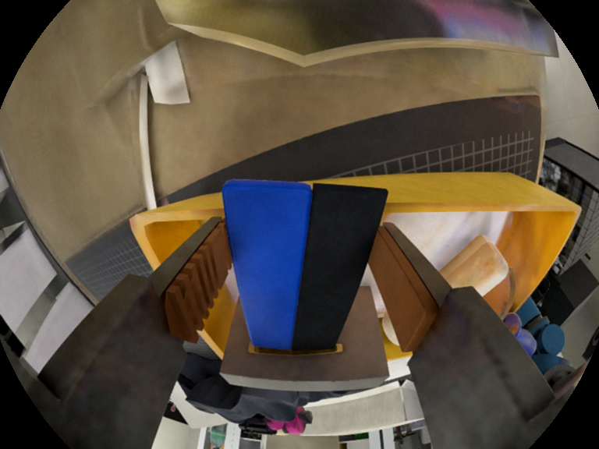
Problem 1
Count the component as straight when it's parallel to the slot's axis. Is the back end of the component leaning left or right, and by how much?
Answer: Right, 4°
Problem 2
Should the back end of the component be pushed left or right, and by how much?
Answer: Left, 4°
